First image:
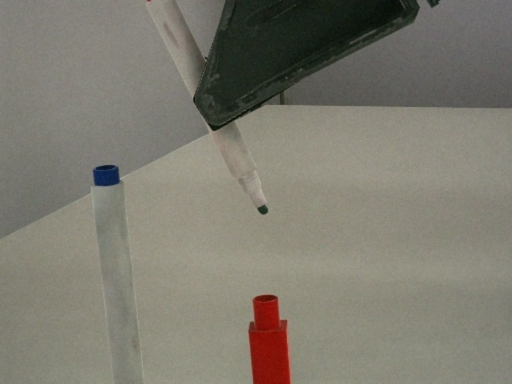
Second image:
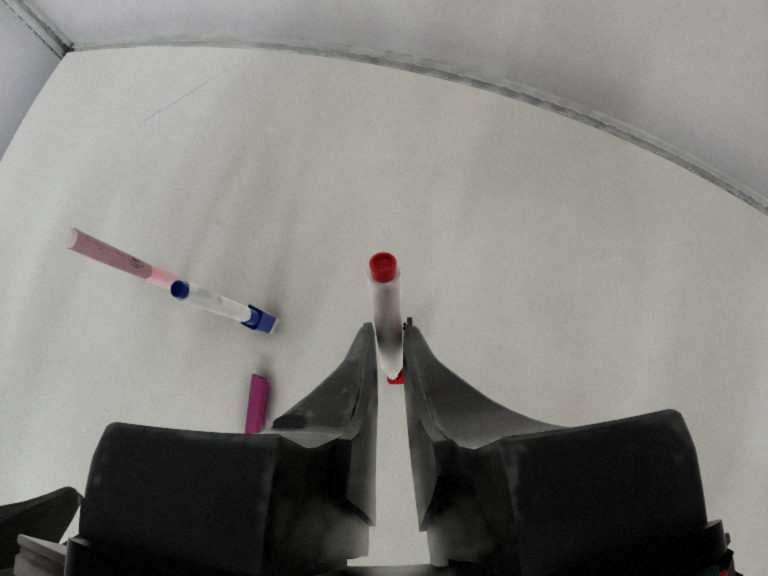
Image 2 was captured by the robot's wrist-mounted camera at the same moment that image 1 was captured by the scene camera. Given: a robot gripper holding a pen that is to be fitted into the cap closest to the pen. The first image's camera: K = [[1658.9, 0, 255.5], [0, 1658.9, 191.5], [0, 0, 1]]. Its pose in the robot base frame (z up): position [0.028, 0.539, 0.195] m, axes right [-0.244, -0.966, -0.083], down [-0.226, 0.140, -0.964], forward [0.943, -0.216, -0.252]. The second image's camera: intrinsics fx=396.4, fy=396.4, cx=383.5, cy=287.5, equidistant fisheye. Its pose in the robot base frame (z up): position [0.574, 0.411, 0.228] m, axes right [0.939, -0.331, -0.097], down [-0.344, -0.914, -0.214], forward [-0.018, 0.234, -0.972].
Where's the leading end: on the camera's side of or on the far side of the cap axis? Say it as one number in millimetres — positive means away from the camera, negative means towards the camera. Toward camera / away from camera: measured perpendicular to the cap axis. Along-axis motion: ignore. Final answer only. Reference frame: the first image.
0.5
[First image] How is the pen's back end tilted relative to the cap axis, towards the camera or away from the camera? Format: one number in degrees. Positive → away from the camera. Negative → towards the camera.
5
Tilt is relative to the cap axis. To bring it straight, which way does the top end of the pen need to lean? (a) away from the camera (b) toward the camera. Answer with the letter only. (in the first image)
b
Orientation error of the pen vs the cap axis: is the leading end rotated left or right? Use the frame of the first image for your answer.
right
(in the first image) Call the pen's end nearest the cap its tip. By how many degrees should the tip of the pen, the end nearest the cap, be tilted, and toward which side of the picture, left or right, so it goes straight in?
21° to the left
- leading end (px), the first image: [265, 214]
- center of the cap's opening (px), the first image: [265, 298]
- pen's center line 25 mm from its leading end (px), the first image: [233, 149]
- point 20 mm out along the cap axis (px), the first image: [260, 243]
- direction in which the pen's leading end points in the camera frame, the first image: [0.44, 0.88, 0.16]
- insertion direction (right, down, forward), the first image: [0.08, 0.96, 0.25]
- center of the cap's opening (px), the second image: [395, 372]
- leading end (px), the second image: [392, 377]
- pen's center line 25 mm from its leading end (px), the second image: [390, 355]
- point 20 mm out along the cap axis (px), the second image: [392, 372]
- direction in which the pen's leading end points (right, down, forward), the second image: [0.05, 0.56, 0.83]
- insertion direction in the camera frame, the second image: [0.10, 0.21, 0.97]
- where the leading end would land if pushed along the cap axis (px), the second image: [397, 377]
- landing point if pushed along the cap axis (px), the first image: [272, 297]
